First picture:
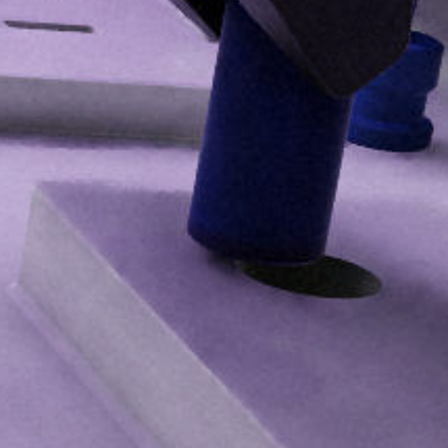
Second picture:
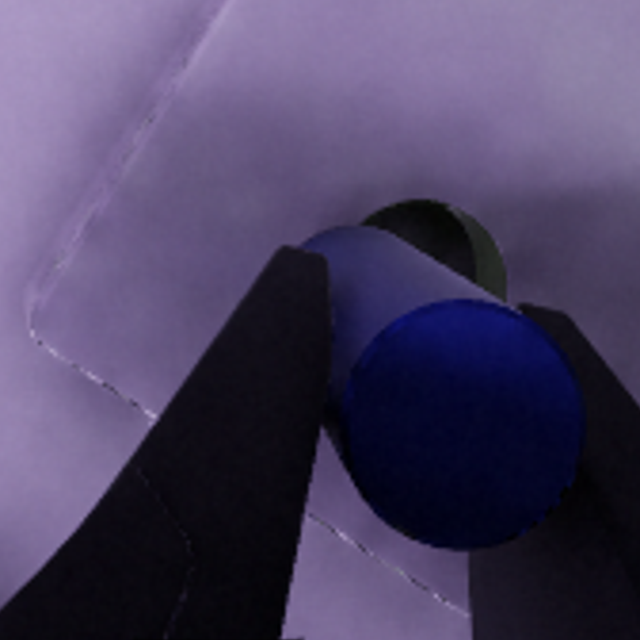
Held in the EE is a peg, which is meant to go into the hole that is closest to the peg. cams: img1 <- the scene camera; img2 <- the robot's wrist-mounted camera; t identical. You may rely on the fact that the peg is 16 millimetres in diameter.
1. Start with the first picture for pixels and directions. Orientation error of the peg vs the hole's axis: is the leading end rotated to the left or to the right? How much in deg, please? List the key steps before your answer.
Leading end at [254, 243]
20 mm back along its center line: [285, 77]
If it were straight, that would be at [284, 76]
The difference has a component of 1.3 px to the right
At about 8.89 px/mm, that's 1.3 / 8.89 = 0.1 mm
Its tail end leans asin(0.1 / 20) = 0° that way
Final answer: 0°

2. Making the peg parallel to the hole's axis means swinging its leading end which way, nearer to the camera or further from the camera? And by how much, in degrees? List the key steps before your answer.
Leading end at [254, 243]
20 mm back along its center line: [285, 77]
If it were straight, that would be at [284, 76]
The difference has a component of 0.3 px nearer to the camera
At about 2.14 px/mm, that's 0.3 / 2.14 = 0.1 mm
Its tail end leans asin(0.1 / 20) = 0° that way
Final answer: 0°

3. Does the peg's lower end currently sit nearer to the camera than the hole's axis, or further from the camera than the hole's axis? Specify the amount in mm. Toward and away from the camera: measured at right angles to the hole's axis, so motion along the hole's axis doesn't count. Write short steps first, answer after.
The first picture: leading end at [254, 243], hole at [308, 272]
The second picture: leading end at [353, 308], hole at [420, 287]
Let g be the gap along the axis, d the offset away from the first picture's camera, and s the offset to the right in the first picture
s ≈ -6.6 mm
In the first picture it looks 2.2 mm out along the axis: 0.96 g + 0.29 d = 2.2
In the second picture it looks -3.9 mm out along the axis: 0.22 g - 0.92 d + 0.32 s = -3.9
Solving: g = 1.6 mm, d = 2.3 mm
Final answer: Further, 2.3 mm

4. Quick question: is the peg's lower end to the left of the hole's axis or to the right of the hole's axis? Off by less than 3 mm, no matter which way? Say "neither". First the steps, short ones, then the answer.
Leading end at [254, 243], hole at [308, 272]
Gap along the axis ≈ 1.6 mm
Pushed straight in, it lands at [252, 256]
Its miss has a component of 58.1 px to the left
Scale that way ≈ 8.79 px/mm
Offset = 58.1 / 8.79 = 6.6 mm
Final answer: Left
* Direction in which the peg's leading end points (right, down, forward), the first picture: [-0.14, 0.94, 0.30]
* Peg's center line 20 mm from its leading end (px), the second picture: [388, 345]
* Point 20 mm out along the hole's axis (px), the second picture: [463, 320]
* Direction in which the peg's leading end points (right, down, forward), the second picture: [-0.04, 0.02, 1.00]
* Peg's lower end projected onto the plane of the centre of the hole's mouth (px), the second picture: [350, 306]

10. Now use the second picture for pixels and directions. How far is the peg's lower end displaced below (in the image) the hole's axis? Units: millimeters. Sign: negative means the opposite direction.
1.7

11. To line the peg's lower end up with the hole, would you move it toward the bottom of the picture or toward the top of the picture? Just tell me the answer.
Up
